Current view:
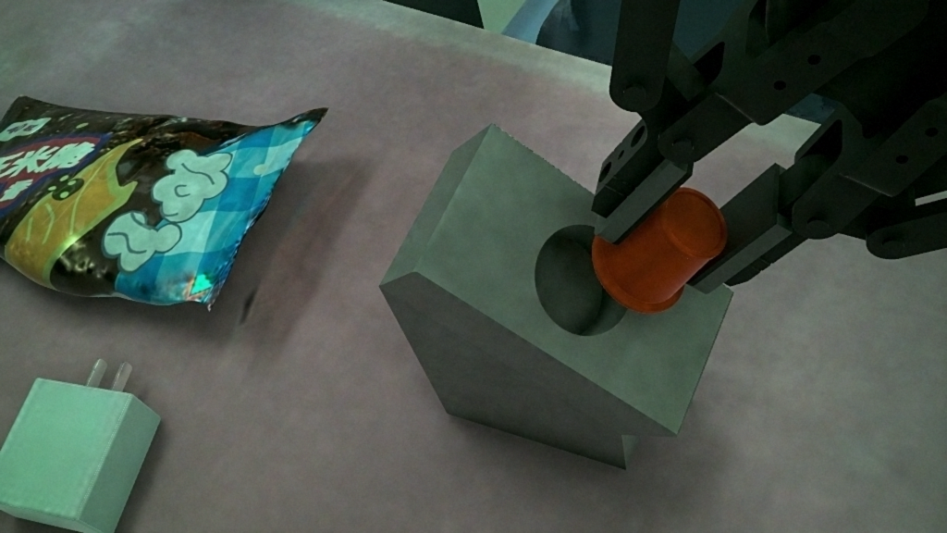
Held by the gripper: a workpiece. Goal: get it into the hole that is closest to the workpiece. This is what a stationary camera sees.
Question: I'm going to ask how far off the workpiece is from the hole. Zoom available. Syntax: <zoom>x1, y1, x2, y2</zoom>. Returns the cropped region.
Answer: <zoom>420, 40, 760, 380</zoom>
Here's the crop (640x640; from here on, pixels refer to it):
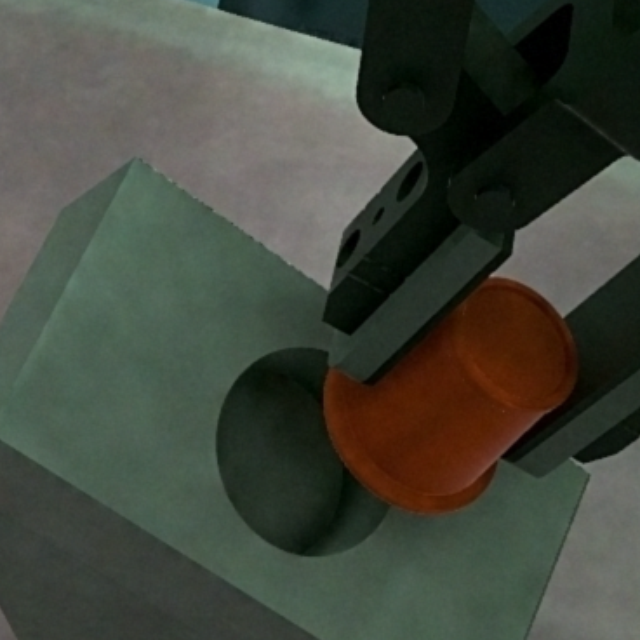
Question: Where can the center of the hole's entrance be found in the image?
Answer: (310, 451)
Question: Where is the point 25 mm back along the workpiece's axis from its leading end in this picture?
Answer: (501, 353)
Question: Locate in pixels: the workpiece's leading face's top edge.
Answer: (367, 337)
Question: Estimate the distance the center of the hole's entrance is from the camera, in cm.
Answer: 25.9 cm
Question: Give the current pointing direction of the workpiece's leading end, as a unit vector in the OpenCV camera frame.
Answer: [-0.38, 0.41, 0.83]
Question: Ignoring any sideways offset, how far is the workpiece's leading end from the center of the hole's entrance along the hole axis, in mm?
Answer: 5.4 mm
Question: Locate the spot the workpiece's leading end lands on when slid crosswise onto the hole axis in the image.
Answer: (328, 446)
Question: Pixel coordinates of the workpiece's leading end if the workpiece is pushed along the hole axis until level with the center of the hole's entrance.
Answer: (389, 429)
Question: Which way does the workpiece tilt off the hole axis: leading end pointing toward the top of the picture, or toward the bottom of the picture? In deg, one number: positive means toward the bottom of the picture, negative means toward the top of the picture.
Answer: 14.9
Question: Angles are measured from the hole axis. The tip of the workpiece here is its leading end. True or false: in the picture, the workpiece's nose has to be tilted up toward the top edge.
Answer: True
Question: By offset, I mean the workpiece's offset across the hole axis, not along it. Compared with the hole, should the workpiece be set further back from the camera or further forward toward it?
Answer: Further forward
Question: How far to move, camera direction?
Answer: 15.3 mm toward the camera.
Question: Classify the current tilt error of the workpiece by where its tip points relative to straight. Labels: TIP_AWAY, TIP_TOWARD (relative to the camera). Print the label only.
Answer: TIP_TOWARD
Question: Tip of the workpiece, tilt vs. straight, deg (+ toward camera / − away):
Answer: 4.3°
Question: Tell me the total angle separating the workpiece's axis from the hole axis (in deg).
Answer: 15.5°
